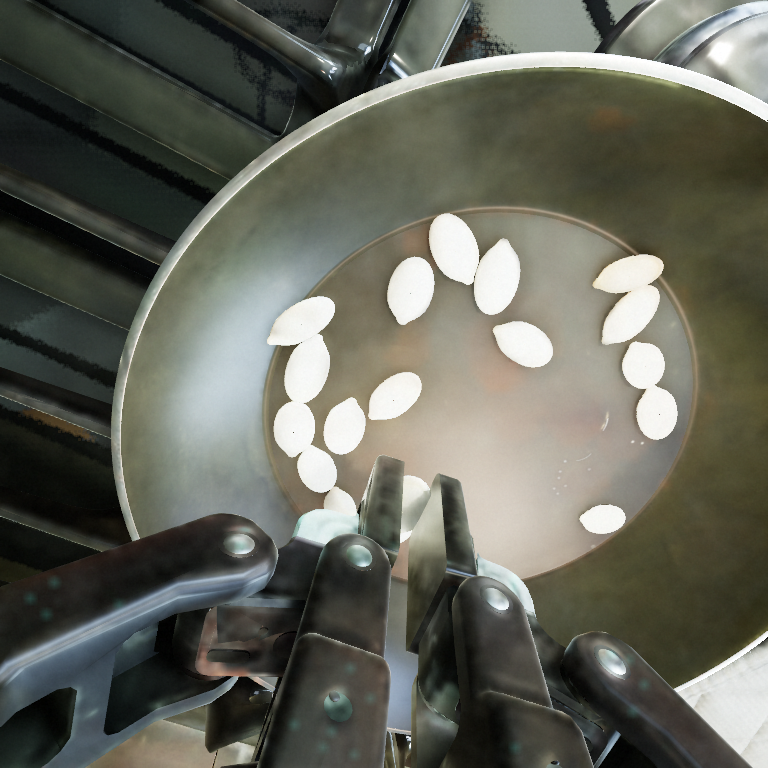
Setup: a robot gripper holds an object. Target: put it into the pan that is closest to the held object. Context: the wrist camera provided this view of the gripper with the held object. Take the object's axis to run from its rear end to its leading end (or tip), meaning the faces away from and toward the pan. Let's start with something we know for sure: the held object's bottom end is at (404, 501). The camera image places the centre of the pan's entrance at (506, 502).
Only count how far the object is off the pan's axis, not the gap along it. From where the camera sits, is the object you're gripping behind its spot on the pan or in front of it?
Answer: In front
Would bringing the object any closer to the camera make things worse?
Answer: Yes
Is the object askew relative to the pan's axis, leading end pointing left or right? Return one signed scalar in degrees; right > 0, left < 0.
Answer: 11
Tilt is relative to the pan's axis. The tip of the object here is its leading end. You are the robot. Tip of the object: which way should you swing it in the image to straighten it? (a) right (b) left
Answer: b
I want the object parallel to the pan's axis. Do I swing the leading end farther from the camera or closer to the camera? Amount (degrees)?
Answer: 6° farther
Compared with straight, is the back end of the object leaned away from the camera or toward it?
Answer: Away from the camera
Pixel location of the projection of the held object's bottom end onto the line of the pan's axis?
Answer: (508, 509)
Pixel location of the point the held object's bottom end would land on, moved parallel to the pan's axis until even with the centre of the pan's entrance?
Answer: (404, 494)
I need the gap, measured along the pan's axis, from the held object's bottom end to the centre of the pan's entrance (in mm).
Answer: 2.8
